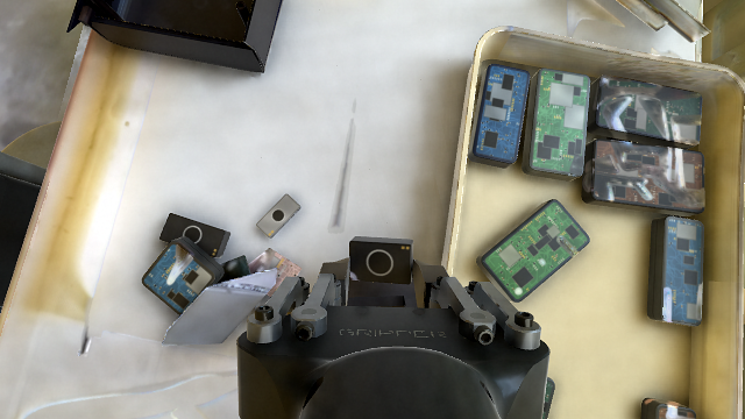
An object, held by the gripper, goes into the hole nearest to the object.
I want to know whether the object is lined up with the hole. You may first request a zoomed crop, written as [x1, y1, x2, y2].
[310, 220, 440, 350]
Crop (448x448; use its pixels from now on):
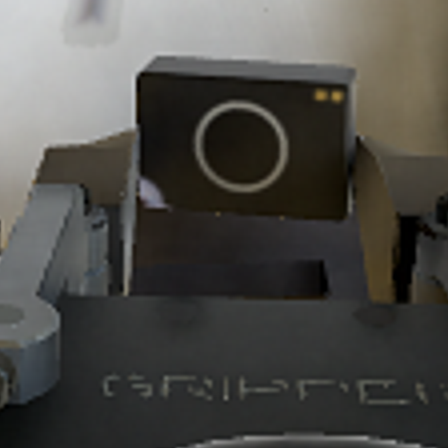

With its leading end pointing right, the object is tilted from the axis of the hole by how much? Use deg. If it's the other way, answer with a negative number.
-2

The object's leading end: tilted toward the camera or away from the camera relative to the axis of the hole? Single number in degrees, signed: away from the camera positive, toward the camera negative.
-4

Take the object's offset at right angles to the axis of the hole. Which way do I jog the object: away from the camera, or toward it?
toward

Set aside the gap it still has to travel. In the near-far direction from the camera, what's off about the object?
It's too far from the camera.

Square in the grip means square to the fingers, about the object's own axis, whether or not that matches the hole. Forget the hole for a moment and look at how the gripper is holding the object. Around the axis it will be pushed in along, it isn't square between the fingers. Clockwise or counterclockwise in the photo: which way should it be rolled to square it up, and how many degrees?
counterclockwise, 13 degrees

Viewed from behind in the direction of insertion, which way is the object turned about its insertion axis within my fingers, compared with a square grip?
Clockwise

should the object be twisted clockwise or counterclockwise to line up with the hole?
counterclockwise

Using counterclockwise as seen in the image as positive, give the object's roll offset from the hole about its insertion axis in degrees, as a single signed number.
-13

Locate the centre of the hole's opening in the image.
(218, 280)

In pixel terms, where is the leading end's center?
(246, 203)

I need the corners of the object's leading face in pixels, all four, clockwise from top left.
(152, 185), (355, 200), (347, 224), (136, 207)

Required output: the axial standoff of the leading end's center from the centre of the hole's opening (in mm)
10.8 mm

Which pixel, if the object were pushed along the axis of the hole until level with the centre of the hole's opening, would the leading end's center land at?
(247, 261)

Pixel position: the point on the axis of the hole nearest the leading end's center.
(216, 222)
